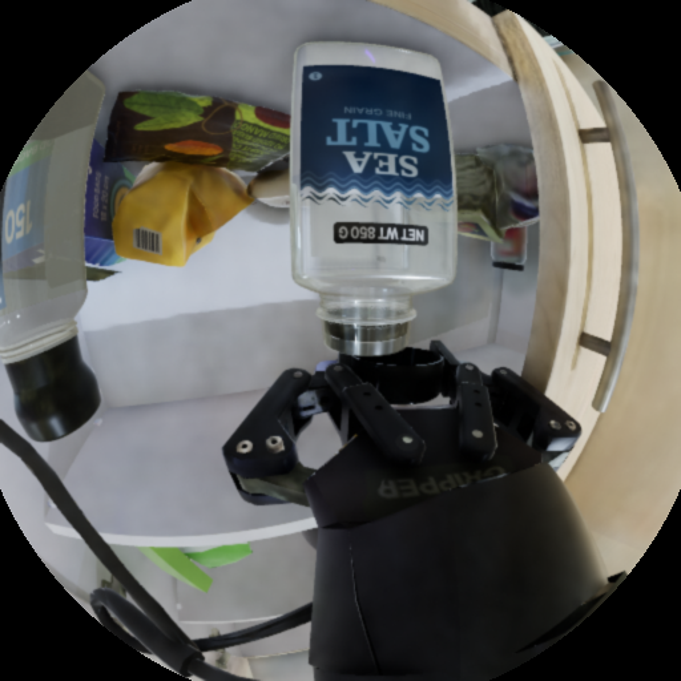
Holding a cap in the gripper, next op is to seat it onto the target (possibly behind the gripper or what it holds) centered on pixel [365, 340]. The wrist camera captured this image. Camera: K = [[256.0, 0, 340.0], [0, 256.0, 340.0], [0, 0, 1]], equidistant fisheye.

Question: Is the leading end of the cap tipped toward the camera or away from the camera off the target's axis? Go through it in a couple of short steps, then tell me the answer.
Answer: Leading end at [397, 354]
20 mm back along its center line: [394, 387]
If it were straight, that would be at [394, 384]
The difference has a component of 2.8 px toward the camera
At about 0.8 px/mm, that's 2.8 / 0.8 = 3.5 mm
Its rear end leans asin(3.5 / 20) = 10° that way, so its leading end points away from the camera
Answer: away
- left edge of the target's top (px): [324, 338]
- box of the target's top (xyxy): [323, 328, 408, 356]
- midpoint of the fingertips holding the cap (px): [389, 349]
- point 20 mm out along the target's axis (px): [365, 371]
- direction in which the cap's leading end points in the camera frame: [0.01, -0.99, -0.16]
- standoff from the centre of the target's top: 7.2 mm
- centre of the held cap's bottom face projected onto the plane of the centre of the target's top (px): [397, 342]
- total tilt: 10°
